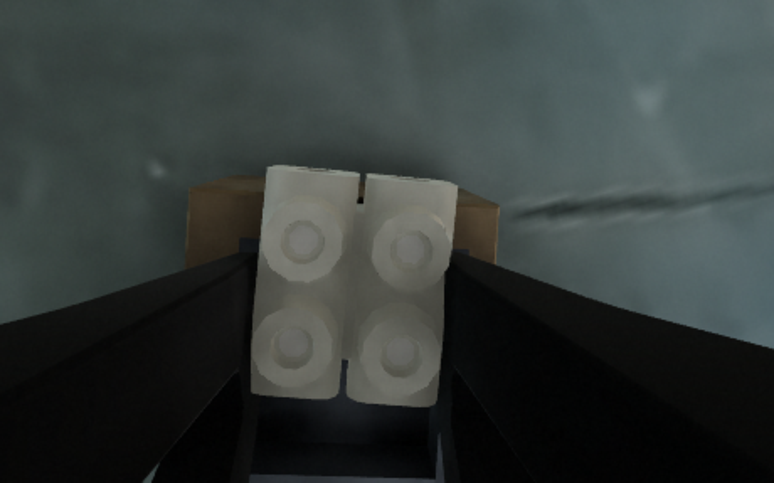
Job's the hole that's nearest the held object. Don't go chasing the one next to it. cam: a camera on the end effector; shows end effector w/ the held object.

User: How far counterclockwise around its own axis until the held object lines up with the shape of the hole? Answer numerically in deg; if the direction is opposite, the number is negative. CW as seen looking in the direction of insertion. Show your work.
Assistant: Across its leading end, its midline runs from [269, 261] to [436, 276]
Matched to the hole, that would run from [269, 264] to [436, 273]
So it's rolled about 2° clockwise
Answer: 2
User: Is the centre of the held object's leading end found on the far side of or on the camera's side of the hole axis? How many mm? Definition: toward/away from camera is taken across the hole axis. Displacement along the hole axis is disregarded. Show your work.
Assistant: Leading end at [353, 268], hole at [347, 371]
Gap along the axis ≈ 3.6 mm
Pushed straight in, it lands at [353, 263]
Its miss has a component of 108.0 px towards the camera
Scale that way ≈ 7.79 px/mm
Offset = 108.0 / 7.79 = 13.9 mm
Answer: 13.9 mm to the camera's side
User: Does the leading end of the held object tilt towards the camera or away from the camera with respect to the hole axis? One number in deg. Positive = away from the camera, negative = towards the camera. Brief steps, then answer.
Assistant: If it were straight, the held object would be seen about 12° from end-on
It's seen about 12° from end-on
Its rear end leans 12 - 12 = 0°
Answer: 0
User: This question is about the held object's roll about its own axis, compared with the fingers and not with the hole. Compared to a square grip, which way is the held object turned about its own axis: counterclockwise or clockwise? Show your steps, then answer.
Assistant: Across its leading end, its midline runs from [269, 261] to [436, 276]
Square in the fingers, that would run from [269, 269] to [436, 268]
So it's rolled about 5° clockwise
Answer: clockwise
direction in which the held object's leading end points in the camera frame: [-0.05, -0.01, 1.00]
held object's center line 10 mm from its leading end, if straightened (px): [353, 288]
